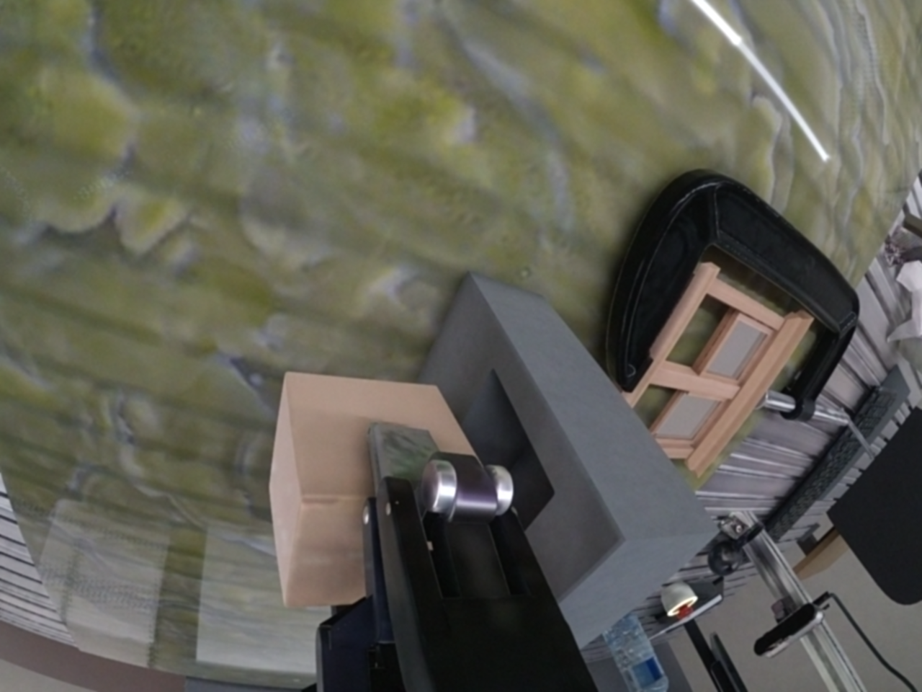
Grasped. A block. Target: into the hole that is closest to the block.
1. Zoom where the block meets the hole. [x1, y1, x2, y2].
[220, 242, 670, 692]
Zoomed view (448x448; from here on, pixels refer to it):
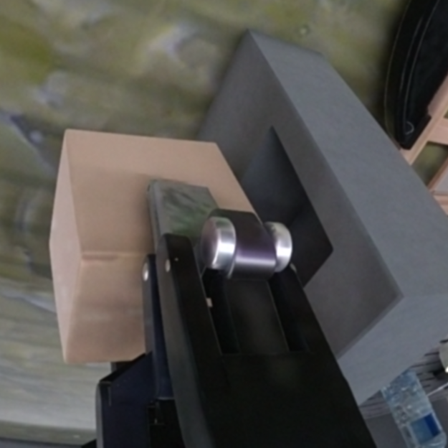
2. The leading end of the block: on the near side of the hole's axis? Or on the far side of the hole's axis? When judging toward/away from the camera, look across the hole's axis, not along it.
far side
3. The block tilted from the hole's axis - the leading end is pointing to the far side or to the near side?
far side
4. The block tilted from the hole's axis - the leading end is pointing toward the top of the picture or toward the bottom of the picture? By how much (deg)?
up, 7°
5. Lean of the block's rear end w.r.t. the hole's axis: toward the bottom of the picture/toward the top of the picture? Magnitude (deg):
down, 7°
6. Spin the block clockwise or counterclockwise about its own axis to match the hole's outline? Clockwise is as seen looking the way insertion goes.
clockwise
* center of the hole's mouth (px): (258, 241)
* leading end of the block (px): (217, 247)
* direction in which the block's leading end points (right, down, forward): [0.87, 0.11, 0.48]
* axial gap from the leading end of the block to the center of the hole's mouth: 0.0072 m
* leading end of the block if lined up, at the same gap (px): (241, 239)
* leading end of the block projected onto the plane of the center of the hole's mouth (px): (233, 249)
